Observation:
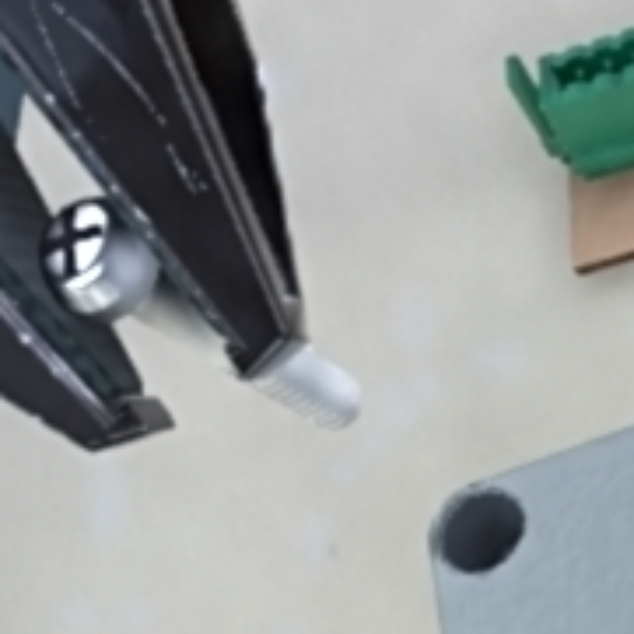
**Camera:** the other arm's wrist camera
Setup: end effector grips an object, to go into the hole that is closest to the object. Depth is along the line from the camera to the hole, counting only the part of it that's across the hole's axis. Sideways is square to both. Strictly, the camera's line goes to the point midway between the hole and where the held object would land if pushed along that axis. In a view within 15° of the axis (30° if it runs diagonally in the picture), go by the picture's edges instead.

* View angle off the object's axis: 42.8 degrees
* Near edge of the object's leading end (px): [361, 422]
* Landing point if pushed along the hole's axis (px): [483, 533]
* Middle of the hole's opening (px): [480, 529]
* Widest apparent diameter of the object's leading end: 58 px
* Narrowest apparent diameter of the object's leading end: 47 px
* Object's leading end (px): [343, 406]
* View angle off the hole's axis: 39.9 degrees
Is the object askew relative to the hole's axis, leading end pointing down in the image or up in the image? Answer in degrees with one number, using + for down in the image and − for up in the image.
-8.2
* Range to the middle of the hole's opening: 12.2 cm
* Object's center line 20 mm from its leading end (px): [126, 274]
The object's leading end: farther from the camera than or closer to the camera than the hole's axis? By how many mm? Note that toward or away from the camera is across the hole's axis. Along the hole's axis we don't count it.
Closer, 0.5 mm
